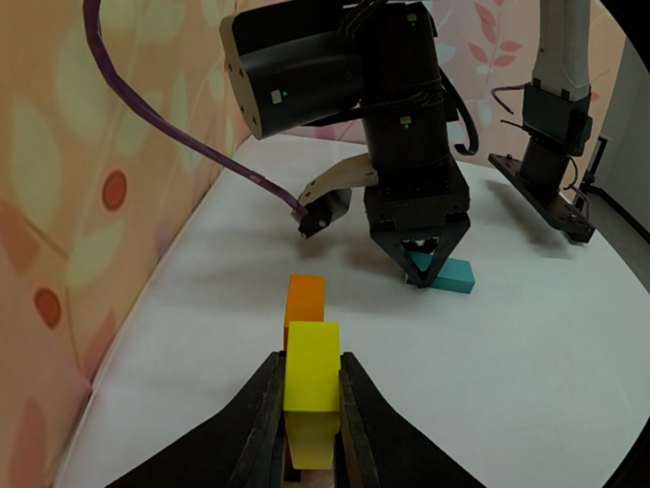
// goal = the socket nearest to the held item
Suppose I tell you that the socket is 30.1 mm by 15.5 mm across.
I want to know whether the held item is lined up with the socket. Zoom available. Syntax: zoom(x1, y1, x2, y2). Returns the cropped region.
zoom(160, 268, 380, 488)
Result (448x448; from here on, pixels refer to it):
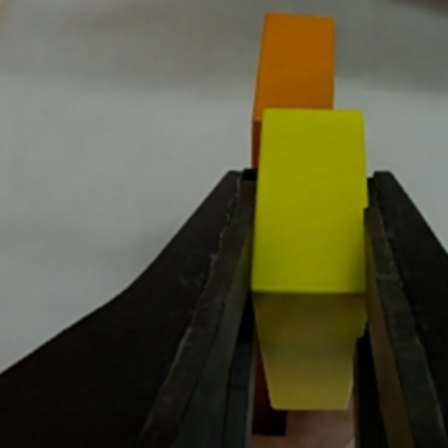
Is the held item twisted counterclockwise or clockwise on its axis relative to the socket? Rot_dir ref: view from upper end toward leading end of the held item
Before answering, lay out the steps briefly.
Across its leading end, its midline runs from (273, 343) to (345, 344)
Matched to the socket, that would run from (273, 342) to (345, 345)
So it's rolled about 2° counterclockwise
Answer: counterclockwise
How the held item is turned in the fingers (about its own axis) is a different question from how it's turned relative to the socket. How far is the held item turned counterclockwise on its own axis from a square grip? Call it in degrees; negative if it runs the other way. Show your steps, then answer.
Across its leading end, its midline runs from (273, 343) to (345, 344)
Square in the fingers, that would run from (273, 342) to (345, 344)
So it's rolled about 1° counterclockwise
Answer: +1
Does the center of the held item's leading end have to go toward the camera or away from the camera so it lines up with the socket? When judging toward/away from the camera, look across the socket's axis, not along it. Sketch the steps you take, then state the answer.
Leading end at (309, 344), socket at (255, 372)
Gap along the axis ≈ 19.4 mm
Pushed straight in, it lands at (303, 370)
Its miss has a component of 8.1 px away from the camera
Scale that way ≈ 3.99 px/mm
Offset = 8.1 / 3.99 = 2.0 mm
Answer: toward
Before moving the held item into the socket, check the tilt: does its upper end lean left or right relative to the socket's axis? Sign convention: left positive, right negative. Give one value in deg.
+4
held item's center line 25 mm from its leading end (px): (310, 296)
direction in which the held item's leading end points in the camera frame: [-0.04, 0.81, 0.59]
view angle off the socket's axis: 16 deg
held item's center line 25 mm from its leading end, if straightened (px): (319, 298)
